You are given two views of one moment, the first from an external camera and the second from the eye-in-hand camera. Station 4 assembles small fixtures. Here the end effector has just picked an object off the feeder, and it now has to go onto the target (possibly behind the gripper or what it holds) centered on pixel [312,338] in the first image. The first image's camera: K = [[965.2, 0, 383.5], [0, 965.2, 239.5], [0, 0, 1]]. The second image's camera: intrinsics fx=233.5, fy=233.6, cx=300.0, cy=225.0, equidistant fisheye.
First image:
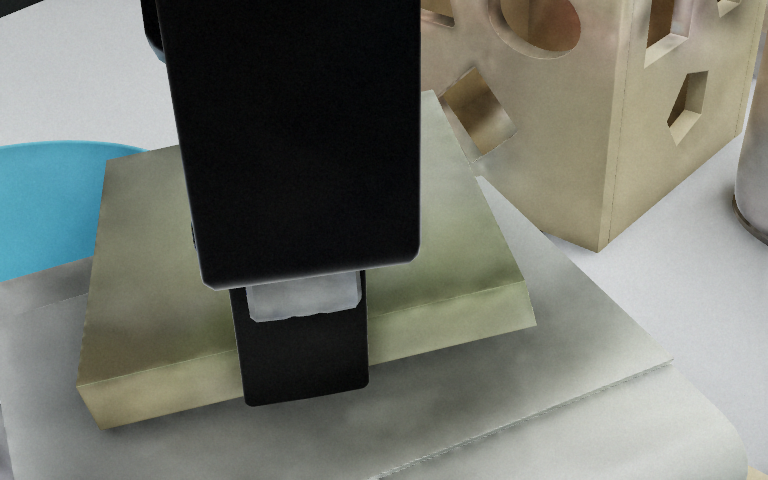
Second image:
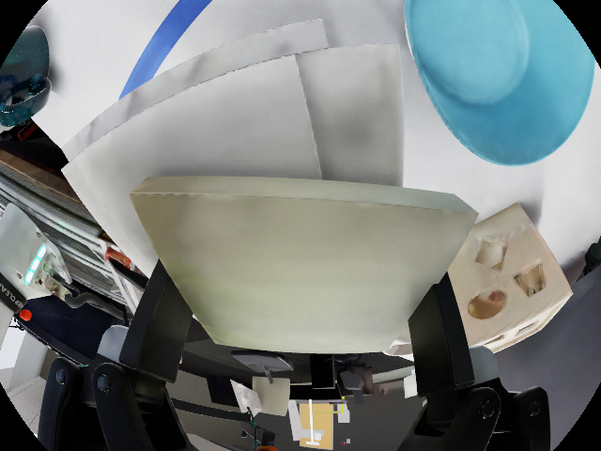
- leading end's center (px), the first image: (301, 252)
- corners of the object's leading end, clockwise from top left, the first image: (112, 198), (443, 125), (551, 322), (99, 431)
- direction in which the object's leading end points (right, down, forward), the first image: [0.13, 0.80, 0.58]
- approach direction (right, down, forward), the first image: [0.05, 0.81, 0.58]
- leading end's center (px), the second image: (299, 286)
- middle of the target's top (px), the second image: (232, 271)
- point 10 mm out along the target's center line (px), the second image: (225, 296)
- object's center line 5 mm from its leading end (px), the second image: (298, 299)
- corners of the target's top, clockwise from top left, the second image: (69, 160), (296, 51), (348, 327), (221, 328)
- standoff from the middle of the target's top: 4 mm
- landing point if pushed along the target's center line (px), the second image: (299, 277)
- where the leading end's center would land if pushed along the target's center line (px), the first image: (302, 266)
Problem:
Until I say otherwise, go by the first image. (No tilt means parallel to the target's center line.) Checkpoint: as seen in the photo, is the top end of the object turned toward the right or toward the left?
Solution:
left
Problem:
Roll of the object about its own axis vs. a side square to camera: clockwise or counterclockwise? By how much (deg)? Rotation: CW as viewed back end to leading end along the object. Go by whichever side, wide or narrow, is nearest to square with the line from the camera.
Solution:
0°
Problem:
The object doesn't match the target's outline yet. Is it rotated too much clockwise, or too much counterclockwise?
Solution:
It's rotated too much clockwise.
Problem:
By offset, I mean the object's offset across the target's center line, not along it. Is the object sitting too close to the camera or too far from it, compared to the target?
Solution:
Too far
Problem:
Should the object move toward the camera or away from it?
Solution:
toward
